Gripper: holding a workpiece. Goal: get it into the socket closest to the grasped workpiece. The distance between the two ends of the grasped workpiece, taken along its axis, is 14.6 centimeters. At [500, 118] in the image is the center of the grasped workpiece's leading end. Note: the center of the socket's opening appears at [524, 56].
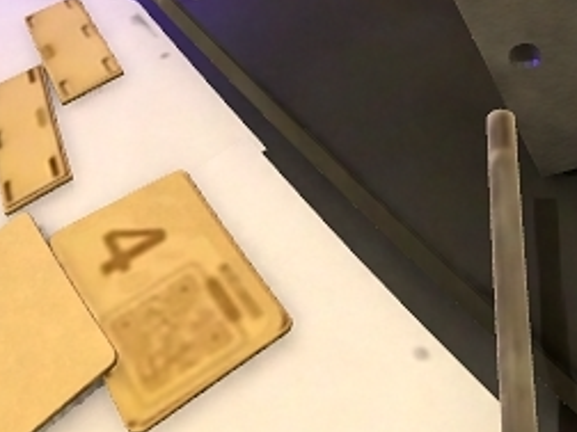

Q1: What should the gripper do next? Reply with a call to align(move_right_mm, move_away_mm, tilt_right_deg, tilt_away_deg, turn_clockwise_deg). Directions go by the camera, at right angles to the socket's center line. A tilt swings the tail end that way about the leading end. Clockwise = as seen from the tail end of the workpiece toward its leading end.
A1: align(8.8, 2.7, 1, -6, 0)
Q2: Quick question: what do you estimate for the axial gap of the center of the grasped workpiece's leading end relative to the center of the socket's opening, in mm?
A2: 31.0
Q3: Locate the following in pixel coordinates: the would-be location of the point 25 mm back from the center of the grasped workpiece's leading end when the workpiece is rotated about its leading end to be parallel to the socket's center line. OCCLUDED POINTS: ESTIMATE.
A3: [504, 182]
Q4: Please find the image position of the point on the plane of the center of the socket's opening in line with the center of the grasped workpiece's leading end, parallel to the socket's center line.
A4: [496, 52]
